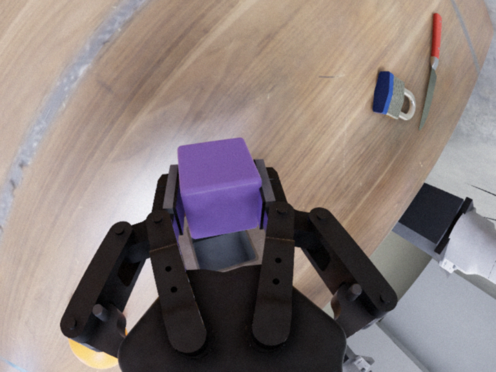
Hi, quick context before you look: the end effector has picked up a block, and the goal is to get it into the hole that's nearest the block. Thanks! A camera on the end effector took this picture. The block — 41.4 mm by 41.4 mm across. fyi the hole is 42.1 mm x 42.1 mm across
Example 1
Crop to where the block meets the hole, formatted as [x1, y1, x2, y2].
[140, 130, 340, 330]
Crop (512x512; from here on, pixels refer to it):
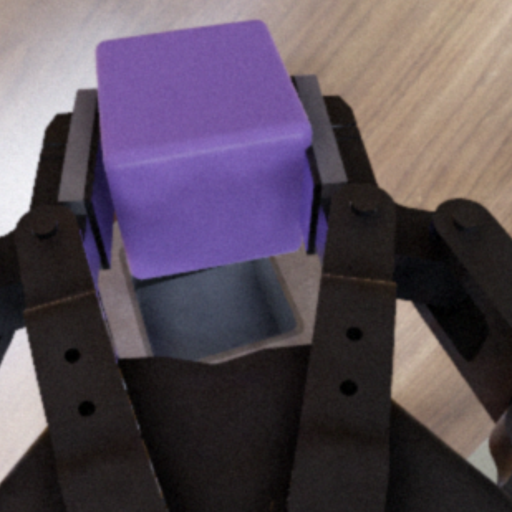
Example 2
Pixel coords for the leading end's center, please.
(203, 205)
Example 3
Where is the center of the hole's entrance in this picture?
(207, 289)
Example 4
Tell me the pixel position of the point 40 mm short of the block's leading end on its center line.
(194, 83)
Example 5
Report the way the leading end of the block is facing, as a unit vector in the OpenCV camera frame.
[-0.03, 0.71, 0.70]
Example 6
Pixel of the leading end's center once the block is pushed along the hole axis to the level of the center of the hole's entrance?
(208, 278)
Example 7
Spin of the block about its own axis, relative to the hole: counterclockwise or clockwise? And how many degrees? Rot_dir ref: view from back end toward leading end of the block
Clockwise, 6.0°
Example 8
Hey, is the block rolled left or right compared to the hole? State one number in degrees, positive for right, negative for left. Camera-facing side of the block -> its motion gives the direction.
-6.0
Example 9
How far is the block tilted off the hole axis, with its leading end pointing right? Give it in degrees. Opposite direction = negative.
0.7
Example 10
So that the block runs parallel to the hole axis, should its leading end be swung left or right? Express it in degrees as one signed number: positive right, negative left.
-0.7
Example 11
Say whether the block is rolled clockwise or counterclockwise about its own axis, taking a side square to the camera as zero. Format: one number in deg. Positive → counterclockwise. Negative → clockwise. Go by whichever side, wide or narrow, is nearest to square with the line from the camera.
6.5
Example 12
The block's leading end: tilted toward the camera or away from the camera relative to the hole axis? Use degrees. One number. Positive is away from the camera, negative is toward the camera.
-3.4
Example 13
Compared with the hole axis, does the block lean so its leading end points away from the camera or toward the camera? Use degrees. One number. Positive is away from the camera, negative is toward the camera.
-3.4
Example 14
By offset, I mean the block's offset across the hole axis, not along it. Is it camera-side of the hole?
No.
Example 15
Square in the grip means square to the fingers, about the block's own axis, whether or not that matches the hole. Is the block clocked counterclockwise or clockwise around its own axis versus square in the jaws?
Counterclockwise
